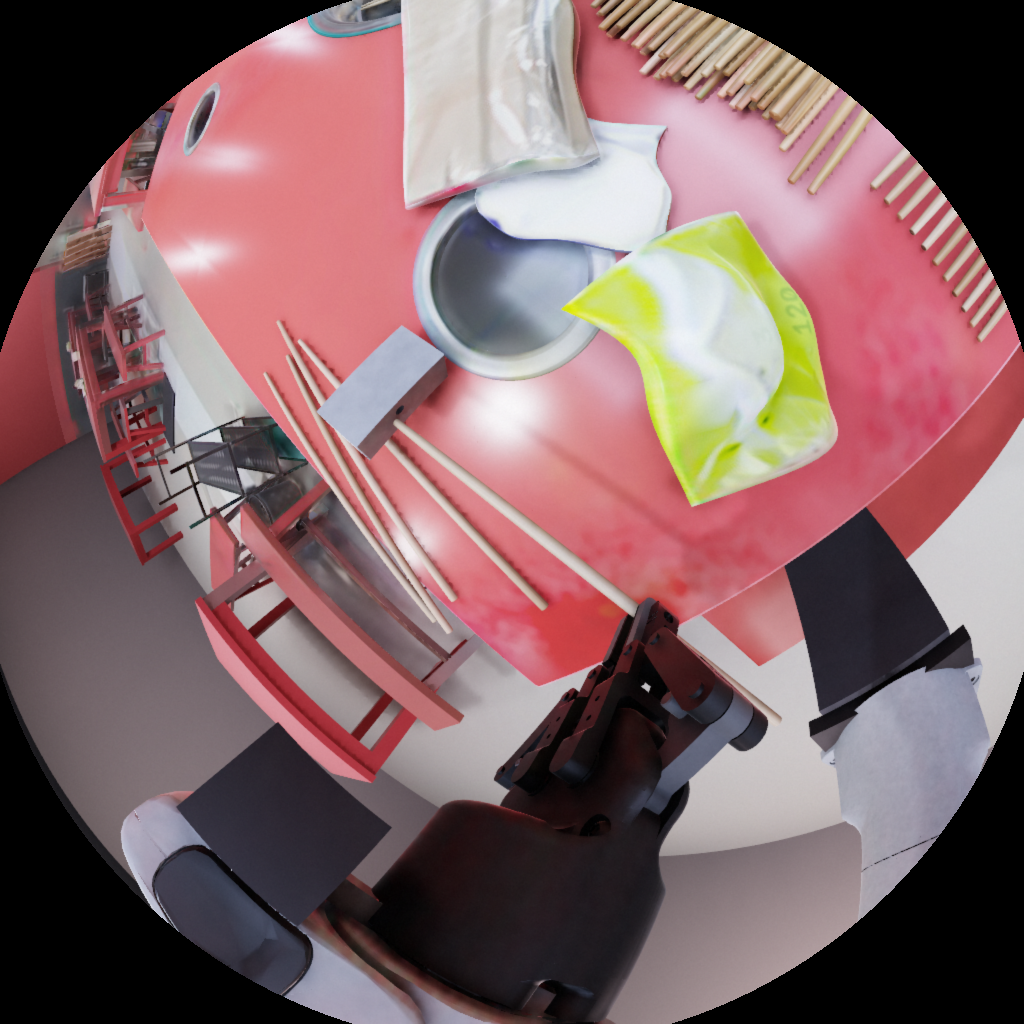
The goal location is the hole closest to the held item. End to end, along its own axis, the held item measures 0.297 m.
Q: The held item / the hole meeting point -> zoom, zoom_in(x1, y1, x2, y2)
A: zoom_in(330, 370, 430, 470)
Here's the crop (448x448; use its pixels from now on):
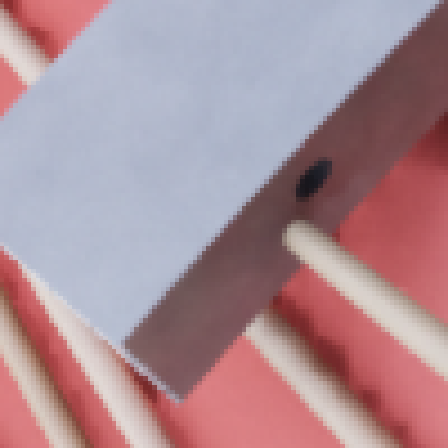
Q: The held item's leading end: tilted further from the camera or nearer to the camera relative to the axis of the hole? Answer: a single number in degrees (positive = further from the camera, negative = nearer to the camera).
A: +5
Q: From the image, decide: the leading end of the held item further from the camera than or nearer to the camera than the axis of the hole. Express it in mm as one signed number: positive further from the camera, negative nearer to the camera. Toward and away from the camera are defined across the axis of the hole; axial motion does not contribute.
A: 0
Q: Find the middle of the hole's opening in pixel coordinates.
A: (313, 179)
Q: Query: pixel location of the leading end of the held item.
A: (293, 230)
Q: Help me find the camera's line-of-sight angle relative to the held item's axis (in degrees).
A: 60 deg
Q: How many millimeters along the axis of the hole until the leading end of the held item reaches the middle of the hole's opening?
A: 2 mm
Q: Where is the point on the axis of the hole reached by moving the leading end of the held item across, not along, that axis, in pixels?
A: (325, 189)
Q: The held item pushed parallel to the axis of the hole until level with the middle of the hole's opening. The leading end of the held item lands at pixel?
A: (280, 220)
